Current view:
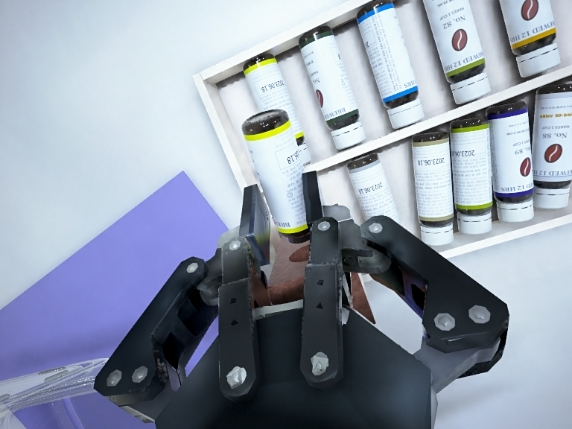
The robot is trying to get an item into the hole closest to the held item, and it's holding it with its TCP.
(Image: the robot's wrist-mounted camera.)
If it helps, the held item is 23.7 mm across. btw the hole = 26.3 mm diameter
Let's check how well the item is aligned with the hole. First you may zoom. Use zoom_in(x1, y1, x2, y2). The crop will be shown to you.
zoom_in(210, 80, 420, 290)
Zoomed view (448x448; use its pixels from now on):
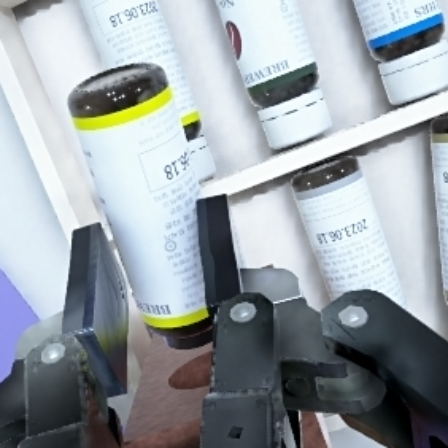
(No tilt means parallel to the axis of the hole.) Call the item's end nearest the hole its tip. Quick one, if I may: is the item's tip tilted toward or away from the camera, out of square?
Away
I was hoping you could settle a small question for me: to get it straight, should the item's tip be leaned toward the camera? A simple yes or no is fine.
Yes
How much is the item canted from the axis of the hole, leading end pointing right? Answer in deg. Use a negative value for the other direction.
-2.8
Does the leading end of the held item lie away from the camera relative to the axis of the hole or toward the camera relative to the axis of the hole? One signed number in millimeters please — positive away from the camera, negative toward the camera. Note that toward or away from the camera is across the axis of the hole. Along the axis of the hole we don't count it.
6
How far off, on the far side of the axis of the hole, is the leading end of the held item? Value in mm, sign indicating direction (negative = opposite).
6
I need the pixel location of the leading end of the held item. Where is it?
[194, 331]
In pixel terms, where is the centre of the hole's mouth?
[216, 365]
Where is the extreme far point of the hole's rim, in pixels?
[210, 351]
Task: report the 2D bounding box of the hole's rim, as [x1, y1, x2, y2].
[168, 342, 265, 389]
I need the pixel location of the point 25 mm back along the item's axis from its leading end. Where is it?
[167, 249]
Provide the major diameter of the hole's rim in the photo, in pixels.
103 px
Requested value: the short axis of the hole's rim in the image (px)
32 px
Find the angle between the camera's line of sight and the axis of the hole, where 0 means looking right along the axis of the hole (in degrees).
72.0°
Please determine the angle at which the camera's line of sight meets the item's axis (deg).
59.0°
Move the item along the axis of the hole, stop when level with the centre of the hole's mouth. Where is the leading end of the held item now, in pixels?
[206, 361]
